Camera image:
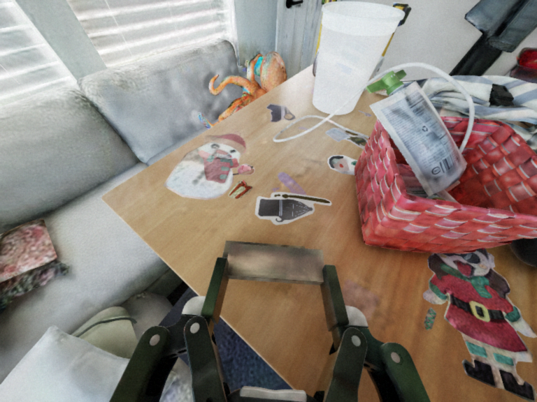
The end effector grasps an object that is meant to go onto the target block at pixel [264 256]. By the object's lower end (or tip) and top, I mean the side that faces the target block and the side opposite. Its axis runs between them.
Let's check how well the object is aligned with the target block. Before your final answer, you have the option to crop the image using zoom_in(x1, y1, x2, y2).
zoom_in(150, 170, 370, 390)
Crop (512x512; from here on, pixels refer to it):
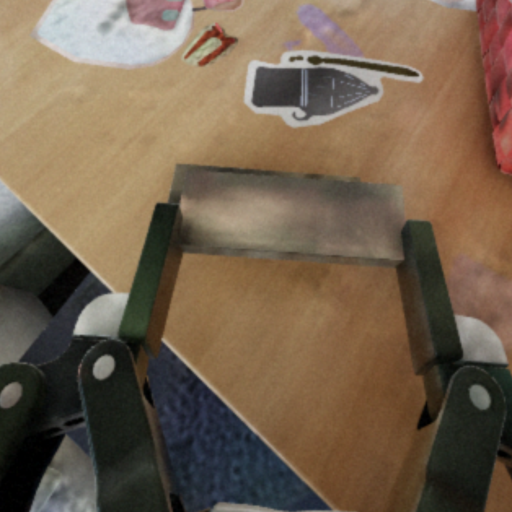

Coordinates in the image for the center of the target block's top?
(265, 199)

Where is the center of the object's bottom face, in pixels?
(290, 223)

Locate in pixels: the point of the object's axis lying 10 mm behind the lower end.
(291, 216)

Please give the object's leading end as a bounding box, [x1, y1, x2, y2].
[179, 183, 398, 268]

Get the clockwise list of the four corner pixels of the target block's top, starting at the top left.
(175, 161), (361, 175), (364, 241), (161, 225)

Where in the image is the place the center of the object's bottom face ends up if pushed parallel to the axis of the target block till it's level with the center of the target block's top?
(289, 229)

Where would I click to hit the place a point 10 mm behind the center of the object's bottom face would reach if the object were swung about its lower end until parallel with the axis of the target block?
(291, 216)

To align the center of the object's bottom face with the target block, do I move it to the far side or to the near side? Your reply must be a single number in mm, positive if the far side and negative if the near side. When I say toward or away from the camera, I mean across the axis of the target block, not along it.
10

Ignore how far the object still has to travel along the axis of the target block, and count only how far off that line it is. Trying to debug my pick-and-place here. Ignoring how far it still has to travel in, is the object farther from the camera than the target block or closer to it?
Closer

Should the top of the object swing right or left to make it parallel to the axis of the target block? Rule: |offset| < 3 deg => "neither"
neither
